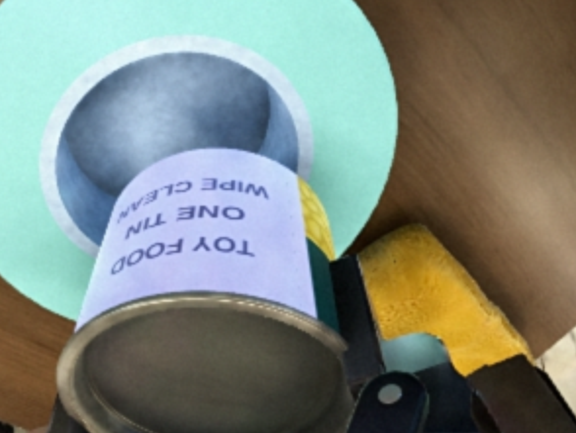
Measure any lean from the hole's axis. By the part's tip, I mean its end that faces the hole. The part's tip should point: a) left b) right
a
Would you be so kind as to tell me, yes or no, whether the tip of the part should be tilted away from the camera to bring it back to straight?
No
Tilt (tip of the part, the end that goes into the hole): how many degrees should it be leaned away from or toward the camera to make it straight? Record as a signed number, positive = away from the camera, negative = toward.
-2.8°
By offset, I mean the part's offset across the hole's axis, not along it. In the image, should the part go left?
Yes
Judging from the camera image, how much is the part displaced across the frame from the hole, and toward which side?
5 mm toward the right
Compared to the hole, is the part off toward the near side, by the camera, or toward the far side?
Toward the far side, 23 mm.
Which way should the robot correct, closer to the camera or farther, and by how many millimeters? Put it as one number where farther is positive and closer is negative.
-23 mm
